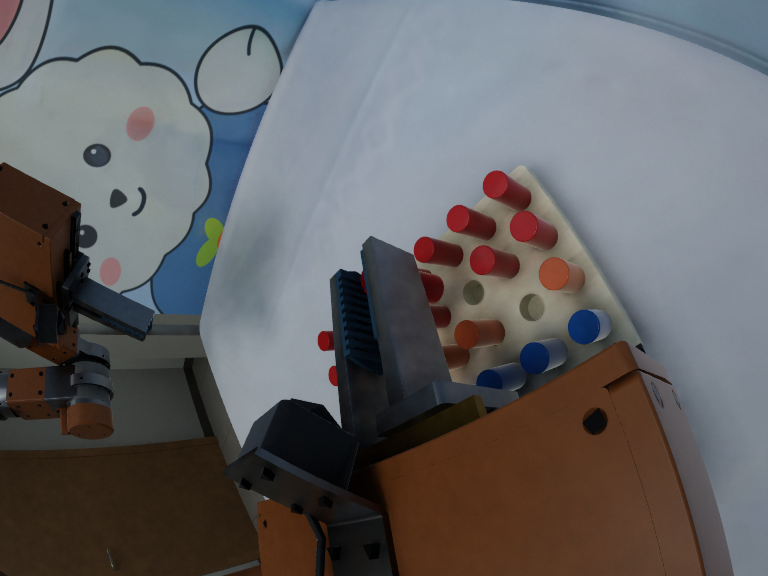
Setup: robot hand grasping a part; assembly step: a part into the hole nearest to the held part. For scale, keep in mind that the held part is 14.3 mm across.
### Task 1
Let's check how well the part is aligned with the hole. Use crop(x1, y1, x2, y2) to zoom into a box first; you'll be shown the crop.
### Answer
crop(410, 250, 510, 350)
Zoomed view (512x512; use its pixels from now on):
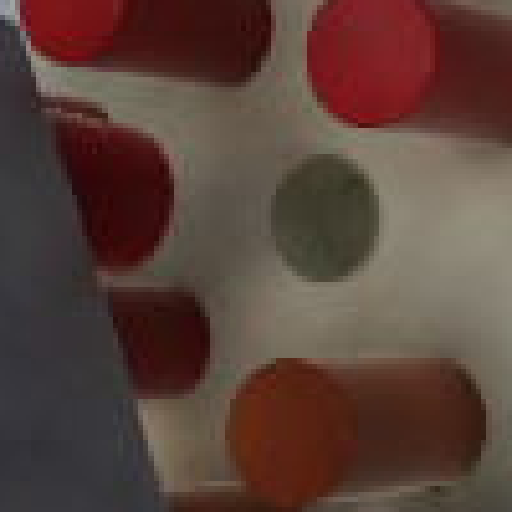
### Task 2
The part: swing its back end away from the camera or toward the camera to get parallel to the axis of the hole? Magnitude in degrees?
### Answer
Toward, 3°
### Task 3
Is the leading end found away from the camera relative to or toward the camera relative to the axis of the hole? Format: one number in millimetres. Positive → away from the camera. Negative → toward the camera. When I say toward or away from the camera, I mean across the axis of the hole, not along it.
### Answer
-0.2
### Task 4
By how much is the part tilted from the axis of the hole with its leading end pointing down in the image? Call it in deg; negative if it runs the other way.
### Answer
4
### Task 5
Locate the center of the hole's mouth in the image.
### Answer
(322, 218)
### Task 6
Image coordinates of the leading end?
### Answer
(118, 200)
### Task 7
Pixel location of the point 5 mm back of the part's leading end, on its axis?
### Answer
(84, 194)
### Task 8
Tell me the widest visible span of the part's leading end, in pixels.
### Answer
149 px
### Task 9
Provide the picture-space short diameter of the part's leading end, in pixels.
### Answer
113 px
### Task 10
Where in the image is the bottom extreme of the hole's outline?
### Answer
(317, 281)
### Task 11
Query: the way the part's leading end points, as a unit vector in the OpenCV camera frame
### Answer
[0.73, 0.12, 0.67]
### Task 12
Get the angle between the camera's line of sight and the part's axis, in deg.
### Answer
41°
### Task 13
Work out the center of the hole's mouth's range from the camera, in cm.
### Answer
21.6 cm
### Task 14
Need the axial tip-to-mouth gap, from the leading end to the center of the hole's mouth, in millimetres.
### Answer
37.9 mm
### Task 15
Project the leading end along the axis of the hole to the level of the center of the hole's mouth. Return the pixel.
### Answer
(324, 217)
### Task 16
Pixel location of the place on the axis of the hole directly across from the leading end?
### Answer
(116, 202)
